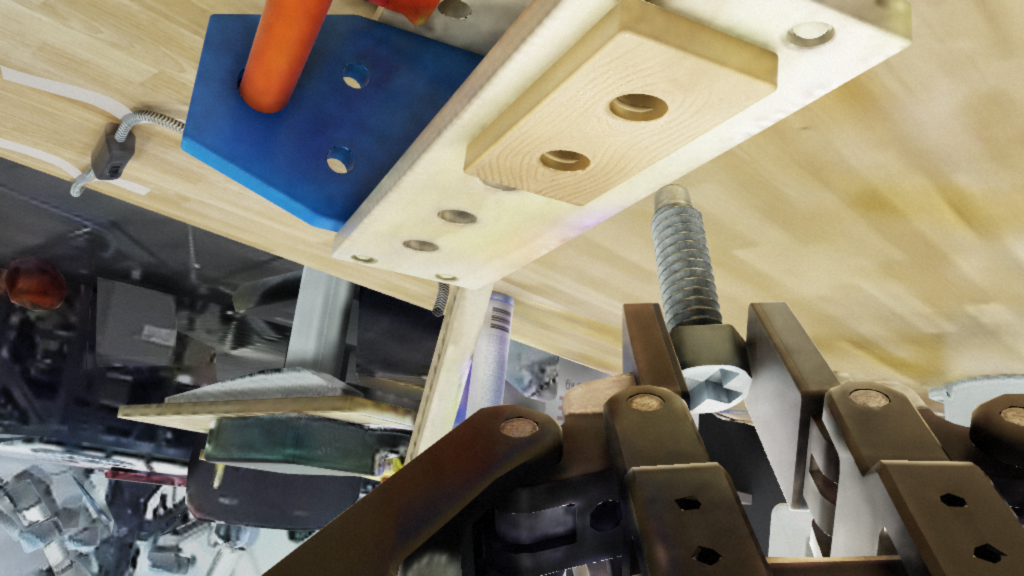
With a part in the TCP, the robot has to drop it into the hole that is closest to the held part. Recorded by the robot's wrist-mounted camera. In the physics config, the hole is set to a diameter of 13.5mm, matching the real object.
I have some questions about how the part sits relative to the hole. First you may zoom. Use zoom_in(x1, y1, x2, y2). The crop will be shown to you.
zoom_in(460, 0, 850, 390)
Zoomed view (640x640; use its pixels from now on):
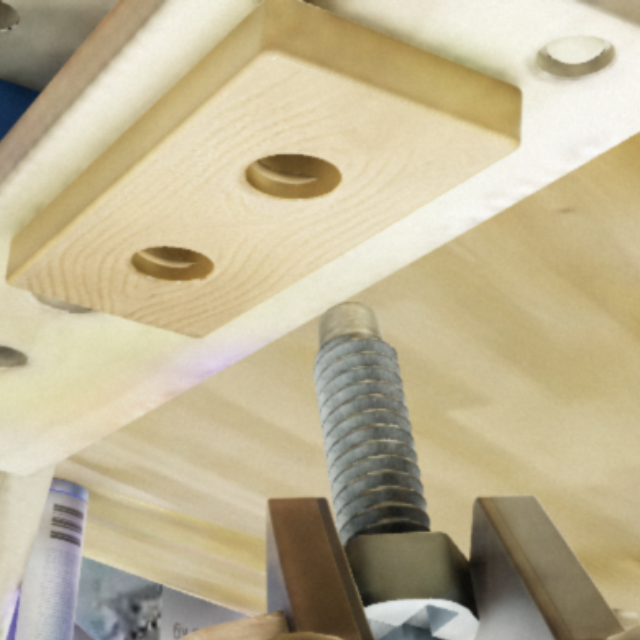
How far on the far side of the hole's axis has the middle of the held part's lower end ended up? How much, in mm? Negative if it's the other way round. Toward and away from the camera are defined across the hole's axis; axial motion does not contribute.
1.1
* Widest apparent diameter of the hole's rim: 97 px
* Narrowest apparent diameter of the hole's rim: 46 px
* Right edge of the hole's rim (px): [341, 180]
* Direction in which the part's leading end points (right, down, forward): [-0.02, -0.80, 0.61]
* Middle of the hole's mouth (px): [293, 178]
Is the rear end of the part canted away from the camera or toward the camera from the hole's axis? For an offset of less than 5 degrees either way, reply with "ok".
Toward
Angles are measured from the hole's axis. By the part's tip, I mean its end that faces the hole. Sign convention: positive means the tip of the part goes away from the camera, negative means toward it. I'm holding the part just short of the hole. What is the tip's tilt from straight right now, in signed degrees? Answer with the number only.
20
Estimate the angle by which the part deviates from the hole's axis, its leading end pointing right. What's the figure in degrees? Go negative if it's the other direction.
-9
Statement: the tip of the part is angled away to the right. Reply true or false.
false
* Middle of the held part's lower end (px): [347, 320]
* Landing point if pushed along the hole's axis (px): [355, 184]
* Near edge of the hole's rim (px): [293, 154]
